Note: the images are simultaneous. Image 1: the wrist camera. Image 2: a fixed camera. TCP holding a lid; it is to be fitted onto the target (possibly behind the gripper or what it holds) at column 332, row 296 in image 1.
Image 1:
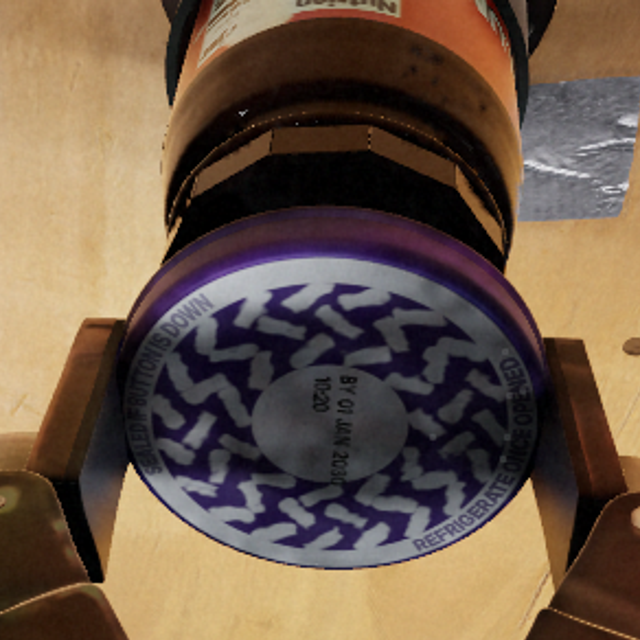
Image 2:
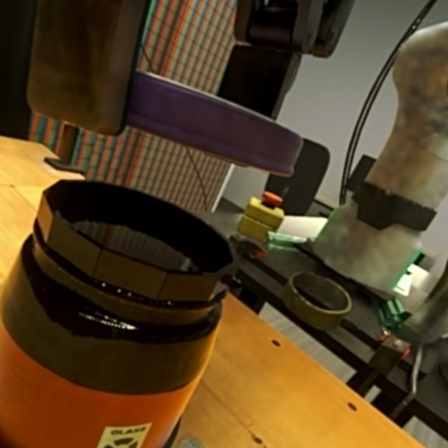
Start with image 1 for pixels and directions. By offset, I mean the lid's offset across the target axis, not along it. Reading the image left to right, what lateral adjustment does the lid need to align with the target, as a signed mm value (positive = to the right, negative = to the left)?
-1.0 mm
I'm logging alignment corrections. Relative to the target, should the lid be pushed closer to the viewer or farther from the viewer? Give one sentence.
It should be pushed farther from the viewer.
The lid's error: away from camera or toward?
Toward the camera.
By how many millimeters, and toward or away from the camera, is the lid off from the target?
2.4 mm toward the camera.
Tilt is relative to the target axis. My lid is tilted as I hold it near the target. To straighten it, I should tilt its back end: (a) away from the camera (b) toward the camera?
a
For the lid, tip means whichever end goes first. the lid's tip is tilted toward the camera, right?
no
